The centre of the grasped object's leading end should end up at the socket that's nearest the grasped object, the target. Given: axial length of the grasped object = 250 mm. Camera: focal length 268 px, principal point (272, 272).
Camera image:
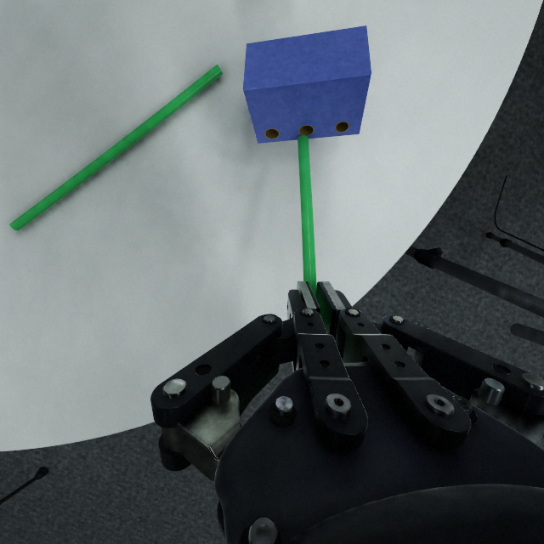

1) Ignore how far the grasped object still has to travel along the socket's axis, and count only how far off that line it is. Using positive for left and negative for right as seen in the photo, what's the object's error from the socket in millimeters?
+3 mm
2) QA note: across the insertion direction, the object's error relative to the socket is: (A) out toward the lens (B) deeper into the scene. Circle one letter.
B
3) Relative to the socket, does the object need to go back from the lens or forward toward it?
Forward toward the lens, 6 mm.
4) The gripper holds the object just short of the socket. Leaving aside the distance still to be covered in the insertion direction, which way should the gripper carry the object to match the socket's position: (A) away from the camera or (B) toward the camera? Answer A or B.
B
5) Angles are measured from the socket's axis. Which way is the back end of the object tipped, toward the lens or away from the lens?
Toward the lens
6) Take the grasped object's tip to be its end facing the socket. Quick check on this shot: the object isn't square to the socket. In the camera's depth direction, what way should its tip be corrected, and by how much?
Toward the camera, 2°
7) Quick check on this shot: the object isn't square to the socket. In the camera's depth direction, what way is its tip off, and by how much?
Away from the camera, 2°
